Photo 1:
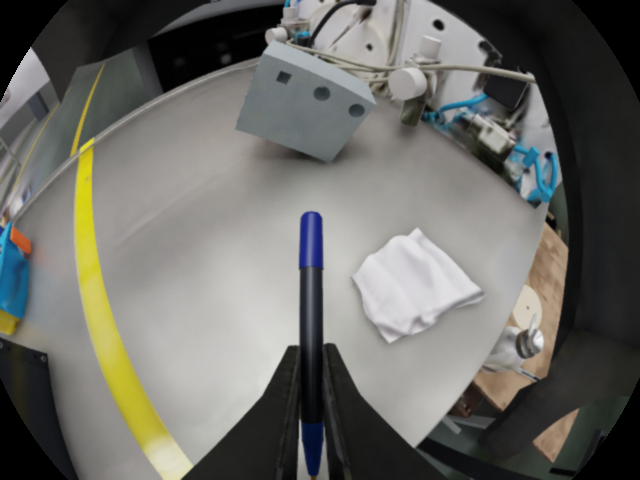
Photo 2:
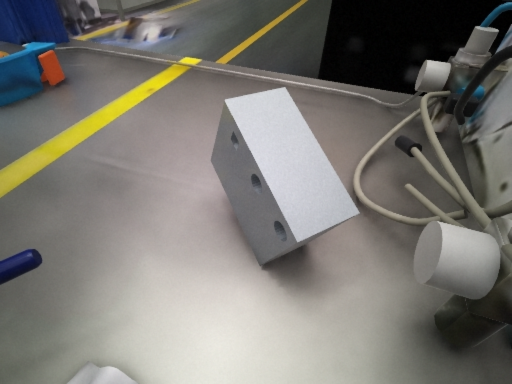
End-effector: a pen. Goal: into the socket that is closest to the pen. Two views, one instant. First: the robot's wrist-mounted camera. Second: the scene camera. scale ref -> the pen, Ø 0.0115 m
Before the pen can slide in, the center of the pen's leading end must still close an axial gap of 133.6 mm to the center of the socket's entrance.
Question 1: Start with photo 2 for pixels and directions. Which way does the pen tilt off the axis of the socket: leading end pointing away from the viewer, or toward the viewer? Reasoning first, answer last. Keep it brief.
If it were straight, the pen would be seen about 105° from end-on
It's seen about 111° from end-on
Its tail end leans 111 - 105 = 6° away from the viewer, so its leading end points toward the viewer
=> toward
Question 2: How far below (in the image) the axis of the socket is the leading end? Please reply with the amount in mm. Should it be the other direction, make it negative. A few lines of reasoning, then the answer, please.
Leading end at x=37, y=256, socket at x=256, y=184
Gap along the axis ≈ 133.6 mm
Pushed straight in, it lands at x=251, y=182
Its miss has a component of 3.1 px toward the top of the picture
Scale that way ≈ 1.41 px/mm
Offset = 3.1 / 1.41 = 2.2 mm
=> -2.2
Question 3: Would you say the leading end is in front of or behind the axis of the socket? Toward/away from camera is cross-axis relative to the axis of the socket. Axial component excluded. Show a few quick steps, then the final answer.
Photo 2: leading end at x=37, y=256, socket at x=256, y=184
Photo 1: leading end at x=311, y=215, socket at x=321, y=93
Let g be the gap along the axis, d the offset away from photo 2's camera, and s the offset downward in photo 2
s ≈ -2.2 mm
In photo 2 it looks 125.2 mm out along the axis: 0.92 g + 0.4 d = 125.2
In photo 1 it looks -6.7 mm across the axis (right is positive): -0.74 d + 0.67 s = -6.7
Solving: g = 133.0 mm, d = 7.1 mm
=> behind
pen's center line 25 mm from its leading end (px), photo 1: x=311, y=263
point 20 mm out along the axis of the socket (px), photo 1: x=322, y=103
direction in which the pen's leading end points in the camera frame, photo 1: [-0.01, -0.93, 0.37]
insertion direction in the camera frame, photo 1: [0.00, -0.86, 0.50]
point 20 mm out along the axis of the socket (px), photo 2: x=230, y=193
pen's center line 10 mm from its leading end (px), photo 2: x=16, y=265
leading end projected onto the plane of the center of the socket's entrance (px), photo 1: x=314, y=96
